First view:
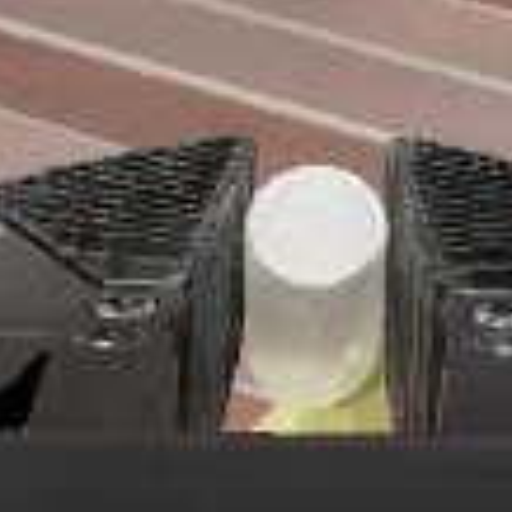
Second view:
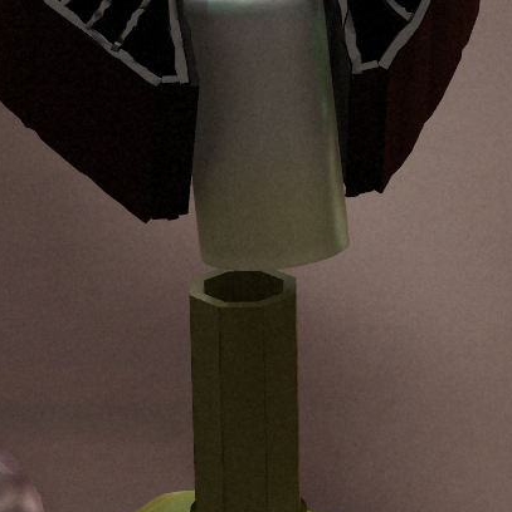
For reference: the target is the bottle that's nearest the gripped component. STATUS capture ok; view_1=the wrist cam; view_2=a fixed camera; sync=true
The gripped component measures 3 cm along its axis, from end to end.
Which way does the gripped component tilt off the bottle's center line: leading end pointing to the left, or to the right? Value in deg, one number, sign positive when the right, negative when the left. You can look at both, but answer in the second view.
5

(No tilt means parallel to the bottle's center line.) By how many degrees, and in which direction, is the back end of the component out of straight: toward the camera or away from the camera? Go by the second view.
6°, away from the camera

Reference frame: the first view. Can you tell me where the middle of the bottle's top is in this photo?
(341, 364)

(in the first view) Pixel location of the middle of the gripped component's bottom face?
(312, 345)

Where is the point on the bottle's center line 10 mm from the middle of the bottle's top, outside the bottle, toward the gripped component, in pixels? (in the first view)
(338, 320)

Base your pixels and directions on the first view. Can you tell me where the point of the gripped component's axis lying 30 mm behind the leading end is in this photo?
(316, 224)

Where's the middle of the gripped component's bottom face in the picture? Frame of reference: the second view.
(275, 249)

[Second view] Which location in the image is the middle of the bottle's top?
(243, 286)

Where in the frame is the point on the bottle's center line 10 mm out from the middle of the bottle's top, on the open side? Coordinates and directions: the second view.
(241, 200)

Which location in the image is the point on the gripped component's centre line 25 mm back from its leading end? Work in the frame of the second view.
(250, 24)

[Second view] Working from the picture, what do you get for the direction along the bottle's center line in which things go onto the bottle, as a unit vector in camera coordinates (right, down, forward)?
[0.03, 0.91, 0.41]

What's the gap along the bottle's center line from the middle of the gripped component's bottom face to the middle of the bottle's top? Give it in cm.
0.42 cm

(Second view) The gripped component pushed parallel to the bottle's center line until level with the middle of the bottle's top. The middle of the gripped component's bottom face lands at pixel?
(275, 284)

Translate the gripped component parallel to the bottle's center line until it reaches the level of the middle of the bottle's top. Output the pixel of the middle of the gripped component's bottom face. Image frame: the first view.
(313, 363)

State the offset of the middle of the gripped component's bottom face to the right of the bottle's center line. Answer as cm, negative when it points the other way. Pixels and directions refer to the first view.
-0.34

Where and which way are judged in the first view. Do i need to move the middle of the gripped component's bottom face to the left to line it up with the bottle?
No
